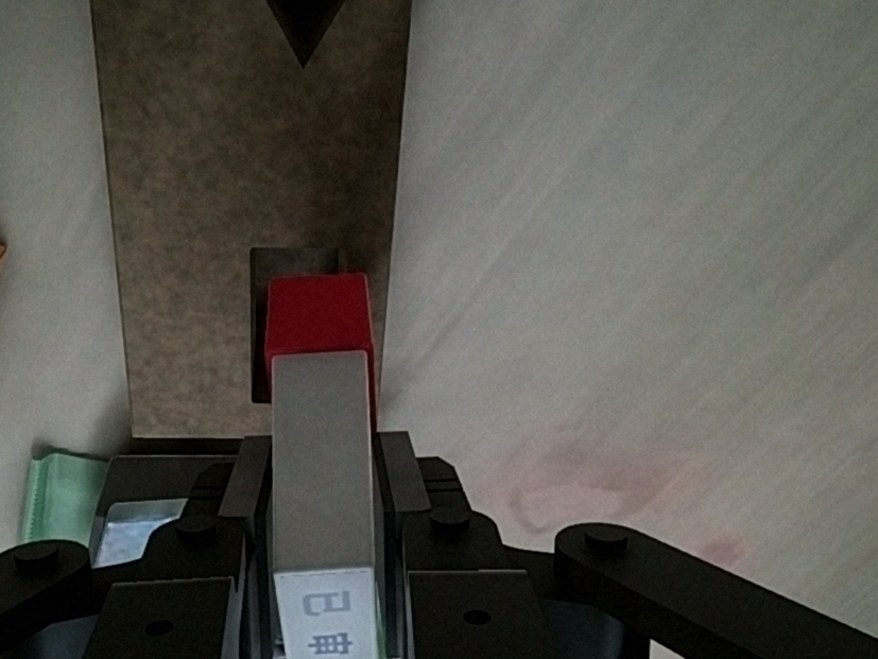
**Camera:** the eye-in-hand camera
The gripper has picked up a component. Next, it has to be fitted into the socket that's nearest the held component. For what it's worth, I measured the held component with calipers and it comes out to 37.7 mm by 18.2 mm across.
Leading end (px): (323, 354)
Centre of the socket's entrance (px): (297, 330)
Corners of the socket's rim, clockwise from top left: (249, 247), (348, 249), (339, 404), (251, 403)
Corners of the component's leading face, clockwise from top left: (268, 277), (365, 271), (372, 421), (286, 426)
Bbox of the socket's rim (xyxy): [249, 247, 348, 404]
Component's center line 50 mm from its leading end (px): (328, 558)
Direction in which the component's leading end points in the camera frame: [-0.04, -0.58, 0.81]
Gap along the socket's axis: 16.0 mm
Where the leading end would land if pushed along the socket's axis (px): (321, 312)

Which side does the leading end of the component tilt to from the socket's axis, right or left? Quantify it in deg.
Right, 1°

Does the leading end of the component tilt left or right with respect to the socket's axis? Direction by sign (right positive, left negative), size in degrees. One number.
1

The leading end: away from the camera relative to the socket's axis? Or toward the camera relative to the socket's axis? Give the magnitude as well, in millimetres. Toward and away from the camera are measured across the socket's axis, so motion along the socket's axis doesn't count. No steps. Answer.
Toward, 4.2 mm

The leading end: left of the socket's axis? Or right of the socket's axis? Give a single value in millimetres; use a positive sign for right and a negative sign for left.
5.3

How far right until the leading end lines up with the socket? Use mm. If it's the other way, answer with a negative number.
-5.3

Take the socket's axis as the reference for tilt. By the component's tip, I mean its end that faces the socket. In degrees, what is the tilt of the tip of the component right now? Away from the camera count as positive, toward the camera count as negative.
-5°

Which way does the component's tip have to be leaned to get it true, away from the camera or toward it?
Away

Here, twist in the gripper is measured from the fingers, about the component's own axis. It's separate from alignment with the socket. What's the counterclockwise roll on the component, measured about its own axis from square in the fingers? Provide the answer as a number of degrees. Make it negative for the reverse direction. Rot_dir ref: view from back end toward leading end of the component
2

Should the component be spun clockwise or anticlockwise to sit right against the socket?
clockwise
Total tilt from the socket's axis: 5°
